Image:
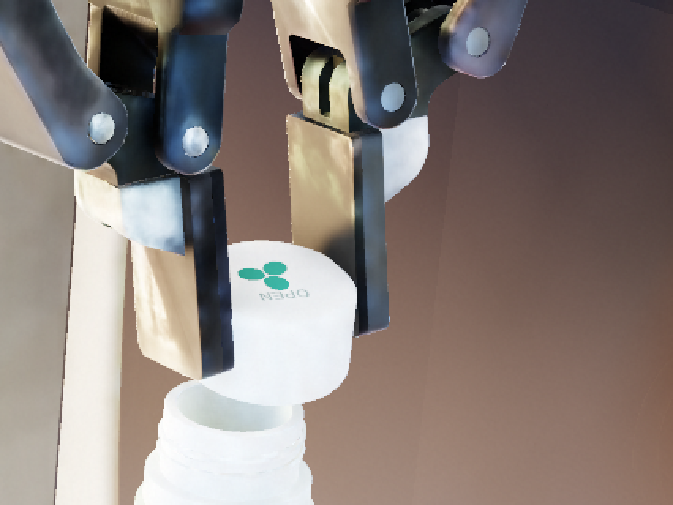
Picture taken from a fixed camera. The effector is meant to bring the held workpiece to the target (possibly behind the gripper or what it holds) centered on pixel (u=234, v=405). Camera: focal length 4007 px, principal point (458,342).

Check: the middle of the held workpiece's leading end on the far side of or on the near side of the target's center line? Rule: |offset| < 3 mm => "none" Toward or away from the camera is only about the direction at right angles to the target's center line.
far side

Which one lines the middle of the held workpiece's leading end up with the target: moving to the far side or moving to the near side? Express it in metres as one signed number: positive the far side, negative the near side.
-0.0074

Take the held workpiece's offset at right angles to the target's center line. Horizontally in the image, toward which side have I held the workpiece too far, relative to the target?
The right.

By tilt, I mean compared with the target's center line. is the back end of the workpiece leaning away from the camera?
no

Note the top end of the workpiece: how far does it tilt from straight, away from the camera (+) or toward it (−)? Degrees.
-7°

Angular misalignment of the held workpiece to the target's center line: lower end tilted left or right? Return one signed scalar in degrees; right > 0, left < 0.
-1

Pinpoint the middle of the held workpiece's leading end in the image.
(264,363)

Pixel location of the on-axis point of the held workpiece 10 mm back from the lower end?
(270,315)

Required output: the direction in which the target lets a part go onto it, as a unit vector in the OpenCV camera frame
[-0.10, 0.91, 0.41]

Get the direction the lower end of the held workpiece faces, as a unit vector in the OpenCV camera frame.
[-0.12, 0.84, 0.52]

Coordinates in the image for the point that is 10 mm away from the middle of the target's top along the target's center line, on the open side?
(239,355)

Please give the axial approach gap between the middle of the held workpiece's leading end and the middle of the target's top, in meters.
0.0055

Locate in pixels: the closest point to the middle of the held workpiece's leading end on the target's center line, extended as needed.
(237,378)

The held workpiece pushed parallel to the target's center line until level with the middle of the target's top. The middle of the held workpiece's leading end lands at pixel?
(262,390)
